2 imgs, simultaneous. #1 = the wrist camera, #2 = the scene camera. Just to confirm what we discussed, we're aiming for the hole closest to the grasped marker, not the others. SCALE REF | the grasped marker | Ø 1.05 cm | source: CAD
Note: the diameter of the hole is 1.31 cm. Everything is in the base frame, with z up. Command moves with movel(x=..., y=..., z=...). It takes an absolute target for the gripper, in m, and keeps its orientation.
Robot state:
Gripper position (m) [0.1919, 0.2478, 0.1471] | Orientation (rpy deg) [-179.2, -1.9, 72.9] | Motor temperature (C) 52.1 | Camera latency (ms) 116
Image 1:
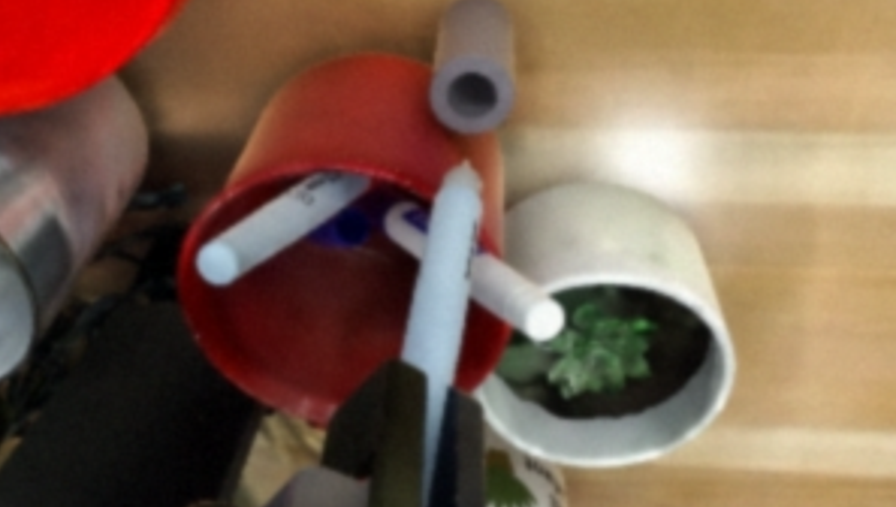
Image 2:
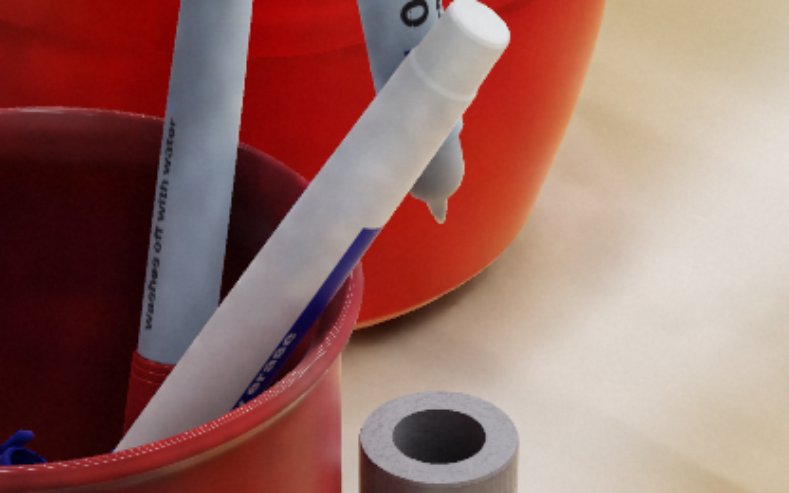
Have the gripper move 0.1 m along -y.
movel(x=0.1919, y=0.1478, z=0.1471)
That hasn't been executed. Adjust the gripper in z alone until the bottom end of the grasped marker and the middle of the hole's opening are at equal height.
movel(x=0.1919, y=0.2478, z=0.1120)
